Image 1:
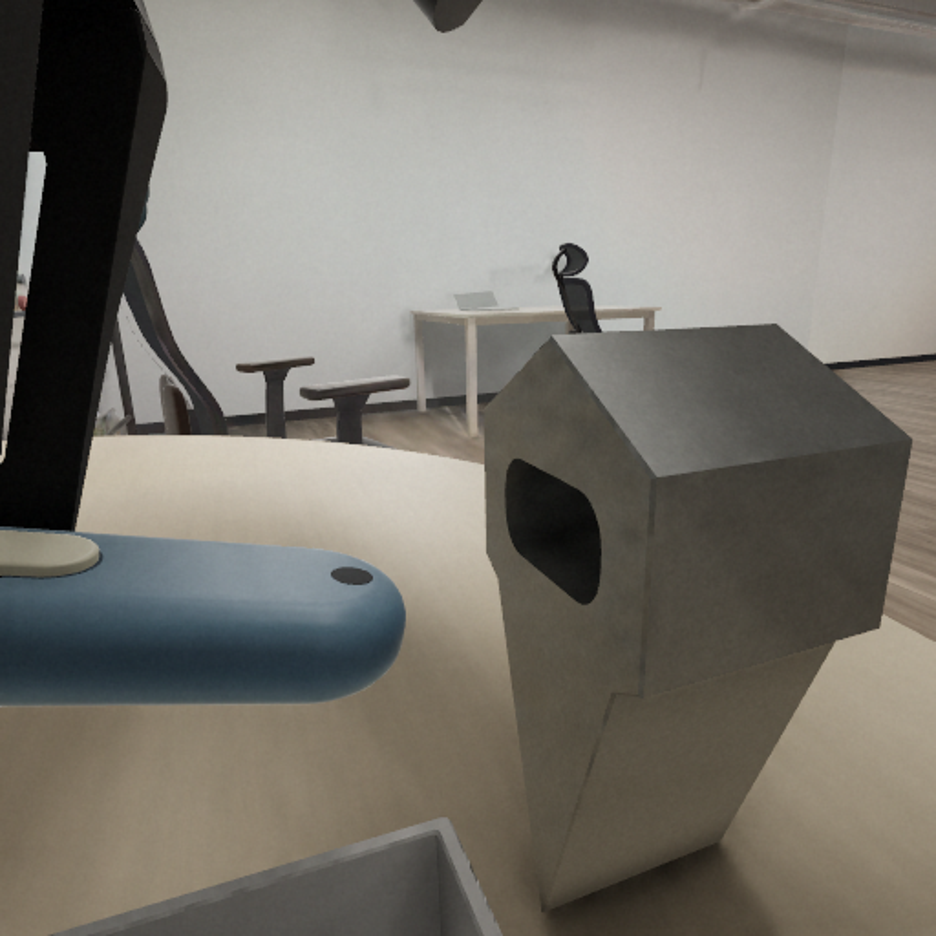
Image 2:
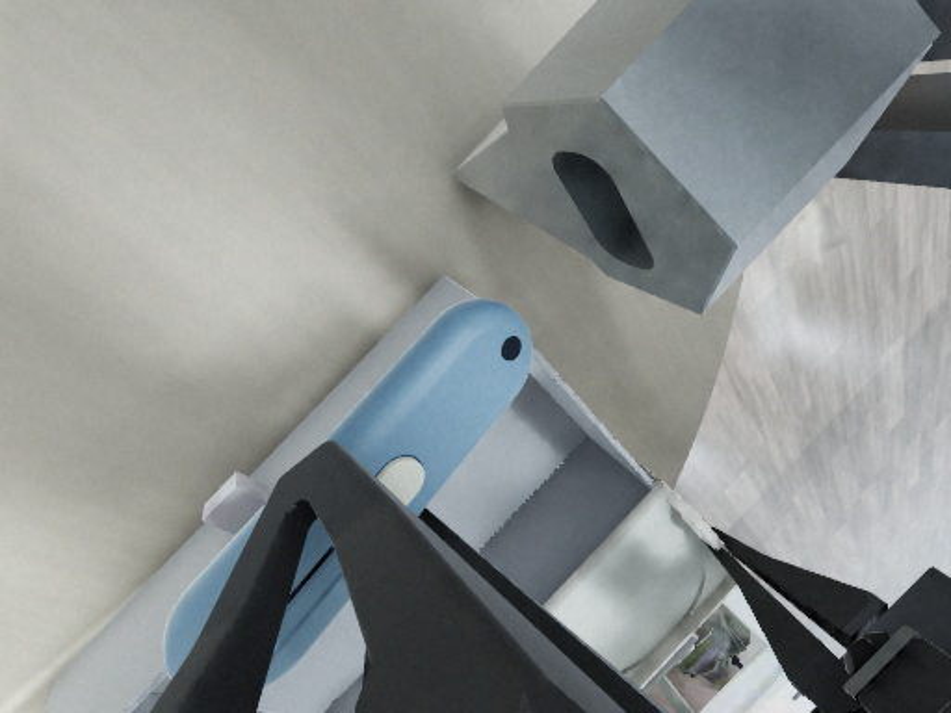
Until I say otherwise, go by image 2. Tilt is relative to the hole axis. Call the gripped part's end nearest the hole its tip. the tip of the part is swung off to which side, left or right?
left
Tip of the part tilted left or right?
Left
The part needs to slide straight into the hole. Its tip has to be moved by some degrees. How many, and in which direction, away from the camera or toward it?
13 degrees, toward the camera.
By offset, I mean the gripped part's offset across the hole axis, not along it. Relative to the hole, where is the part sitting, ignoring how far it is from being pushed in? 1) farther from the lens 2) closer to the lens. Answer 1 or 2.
1
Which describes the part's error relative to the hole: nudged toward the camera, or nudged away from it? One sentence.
It's nudged away from the camera.
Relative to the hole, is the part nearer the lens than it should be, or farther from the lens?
Farther
